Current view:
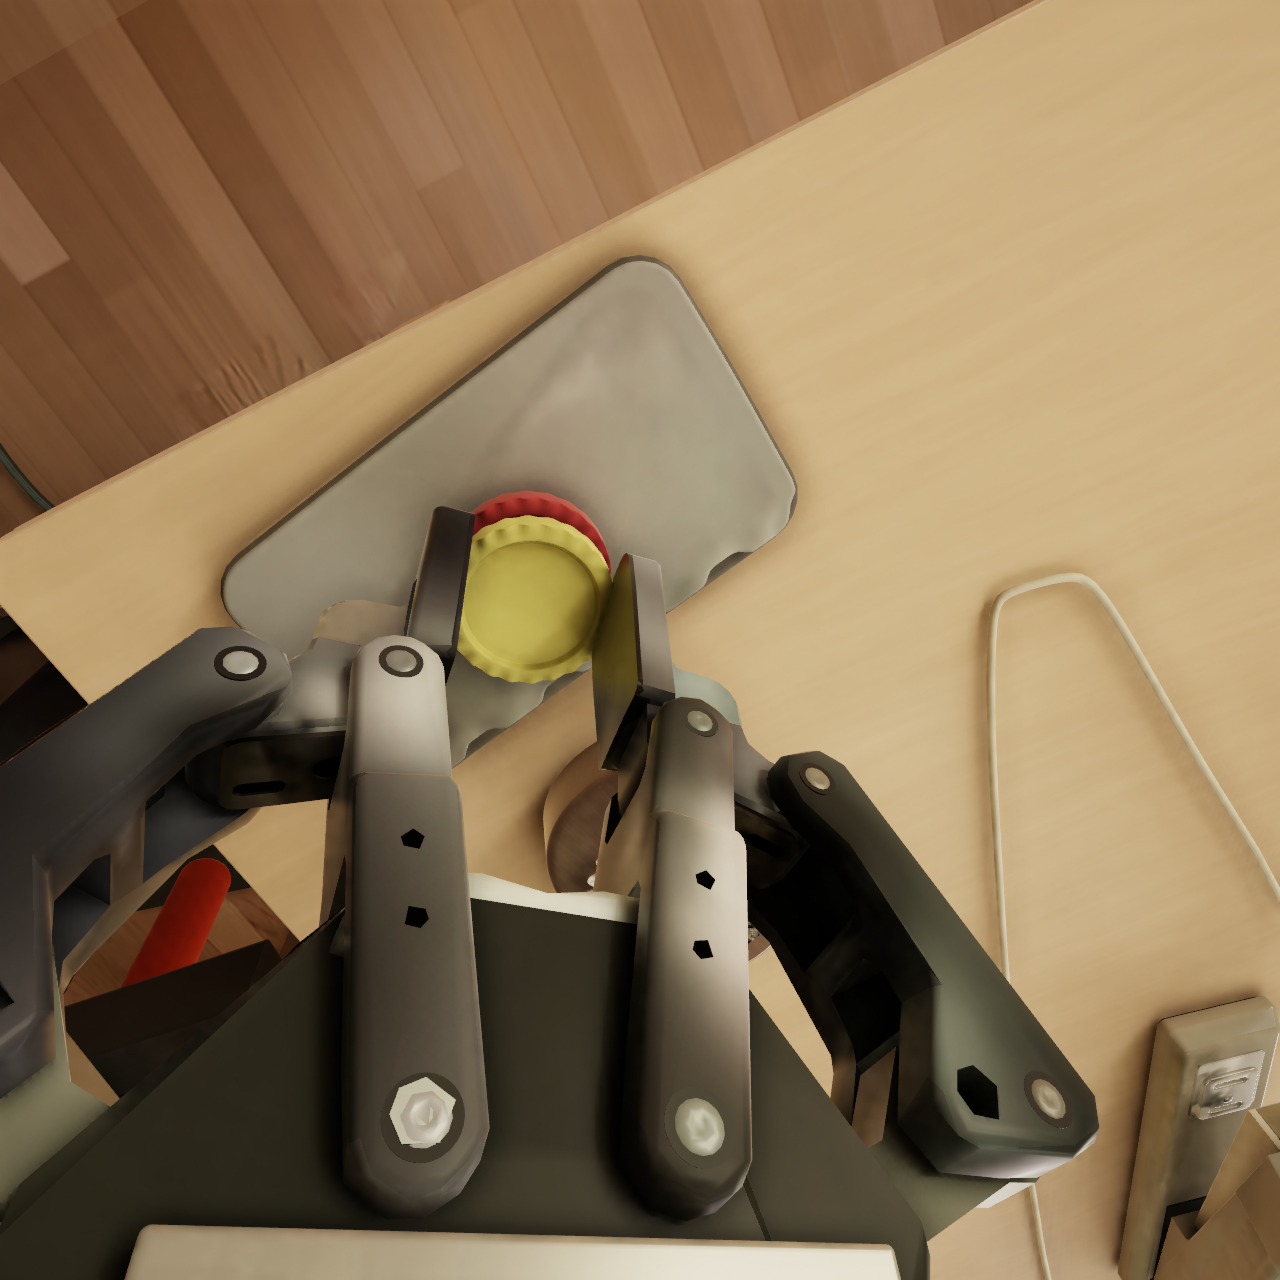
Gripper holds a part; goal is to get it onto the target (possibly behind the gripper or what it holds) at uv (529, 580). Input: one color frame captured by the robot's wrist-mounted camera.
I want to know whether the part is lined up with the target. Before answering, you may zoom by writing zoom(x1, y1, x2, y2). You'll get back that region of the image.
zoom(370, 470, 740, 840)
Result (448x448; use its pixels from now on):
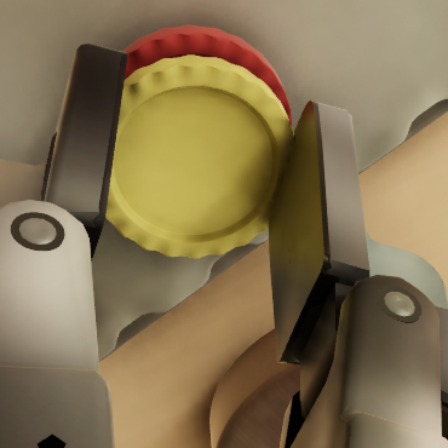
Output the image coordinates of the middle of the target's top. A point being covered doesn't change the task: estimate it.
[192, 133]
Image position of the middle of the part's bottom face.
[192, 152]
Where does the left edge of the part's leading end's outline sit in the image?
[89, 162]
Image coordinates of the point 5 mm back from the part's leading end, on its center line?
[194, 164]
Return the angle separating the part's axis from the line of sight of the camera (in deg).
22°
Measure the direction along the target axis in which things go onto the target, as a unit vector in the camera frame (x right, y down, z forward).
[-0.15, -0.40, 0.90]
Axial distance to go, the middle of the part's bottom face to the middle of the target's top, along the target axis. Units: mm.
1.7 mm
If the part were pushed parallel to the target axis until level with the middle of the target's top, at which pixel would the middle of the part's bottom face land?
[192, 148]
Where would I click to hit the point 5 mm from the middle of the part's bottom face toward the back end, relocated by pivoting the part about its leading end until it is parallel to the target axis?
[193, 163]
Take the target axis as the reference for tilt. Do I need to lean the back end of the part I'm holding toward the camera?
Yes.
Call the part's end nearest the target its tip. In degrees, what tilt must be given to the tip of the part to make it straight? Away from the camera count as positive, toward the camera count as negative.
+2°
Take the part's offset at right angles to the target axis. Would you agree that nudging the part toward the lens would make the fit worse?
No
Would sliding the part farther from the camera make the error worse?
Yes
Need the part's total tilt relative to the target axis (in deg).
2°
